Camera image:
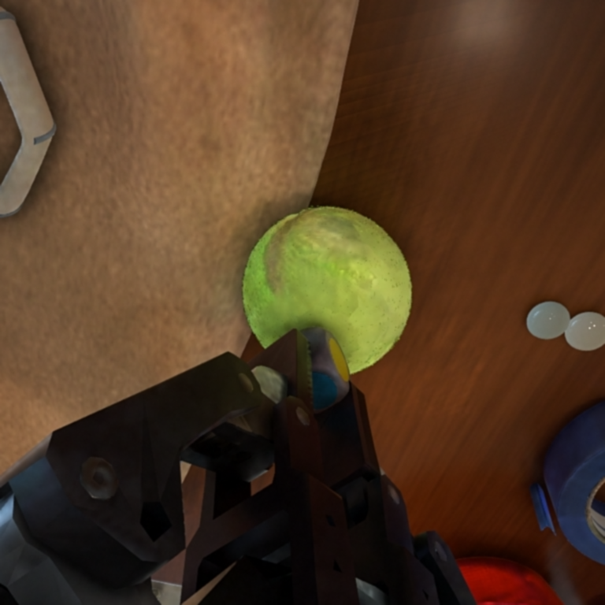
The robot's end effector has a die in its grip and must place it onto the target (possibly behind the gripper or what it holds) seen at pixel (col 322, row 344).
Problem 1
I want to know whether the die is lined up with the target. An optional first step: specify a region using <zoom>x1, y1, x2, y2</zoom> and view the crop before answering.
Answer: <zoom>240, 290, 380, 430</zoom>
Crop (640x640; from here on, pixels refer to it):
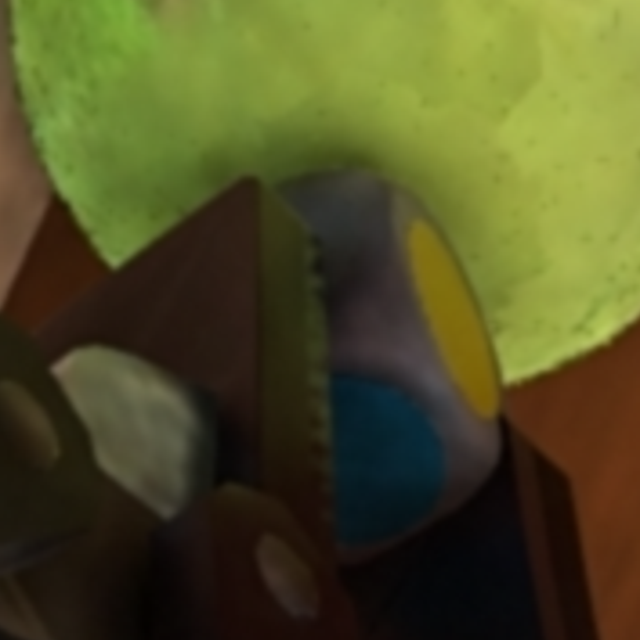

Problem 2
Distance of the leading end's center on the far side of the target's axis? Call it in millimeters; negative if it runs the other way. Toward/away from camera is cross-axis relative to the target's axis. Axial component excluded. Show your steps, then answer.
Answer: Leading end at (334,277), target at (377,248)
Gap along the axis ≈ 1.1 mm
Pushed straight on, it lands at (334,268)
Its miss has a component of 22.7 px further from the camera
Scale that way ≈ 10.65 px/mm
Offset = 22.7 / 10.65 = 2.1 mm
=> 2.1

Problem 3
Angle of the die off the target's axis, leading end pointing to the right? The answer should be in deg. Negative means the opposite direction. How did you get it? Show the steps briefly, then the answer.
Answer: Leading end at (334,277)
10 mm back along its center line: (329,365)
If it were straight, that would be at (327,367)
The difference has a component of 1.8 px to the right
At about 14.28 px/mm, that's 1.8 / 14.28 = 0.1 mm
Its rear end leans asin(0.1 / 10) = 1° that way, so its leading end points to the left
=> -1

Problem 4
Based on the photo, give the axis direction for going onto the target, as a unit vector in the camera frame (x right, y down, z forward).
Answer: [0.06, -0.56, 0.83]

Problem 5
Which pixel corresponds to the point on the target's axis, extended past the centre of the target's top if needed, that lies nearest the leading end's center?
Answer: (376,257)

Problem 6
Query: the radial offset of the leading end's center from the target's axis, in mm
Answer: 3.7
